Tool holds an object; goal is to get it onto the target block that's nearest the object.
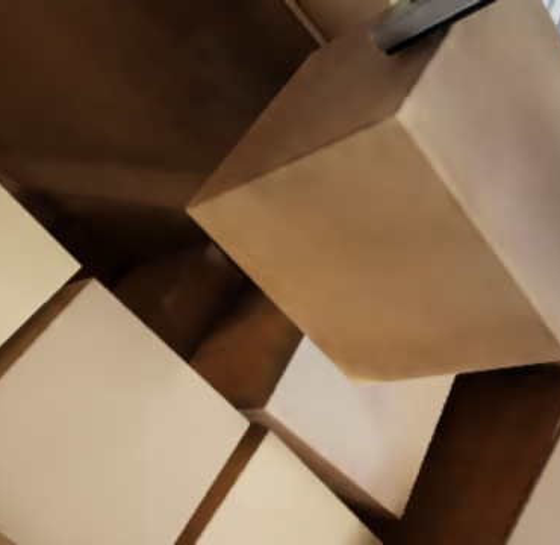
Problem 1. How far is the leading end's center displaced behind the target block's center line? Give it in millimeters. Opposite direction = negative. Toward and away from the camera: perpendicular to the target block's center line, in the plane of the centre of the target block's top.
-8

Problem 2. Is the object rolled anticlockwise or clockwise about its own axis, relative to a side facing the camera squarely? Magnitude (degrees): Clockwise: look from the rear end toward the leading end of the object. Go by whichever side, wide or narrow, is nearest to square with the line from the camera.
30 degrees anticlockwise

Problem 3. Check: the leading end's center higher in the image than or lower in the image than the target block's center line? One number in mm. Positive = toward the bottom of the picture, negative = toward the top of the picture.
-17

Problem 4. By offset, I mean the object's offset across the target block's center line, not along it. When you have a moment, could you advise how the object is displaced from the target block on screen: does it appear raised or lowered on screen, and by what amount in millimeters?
Raised, 17 mm

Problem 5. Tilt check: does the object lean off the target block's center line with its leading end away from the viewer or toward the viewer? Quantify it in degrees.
0 degrees
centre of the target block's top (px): x=185, y=318
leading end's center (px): x=332, y=217
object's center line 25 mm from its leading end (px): x=410, y=193
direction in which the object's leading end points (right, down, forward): [-0.74, 0.15, 0.66]
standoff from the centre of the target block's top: 87 mm
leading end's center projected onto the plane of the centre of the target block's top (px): x=150, y=272
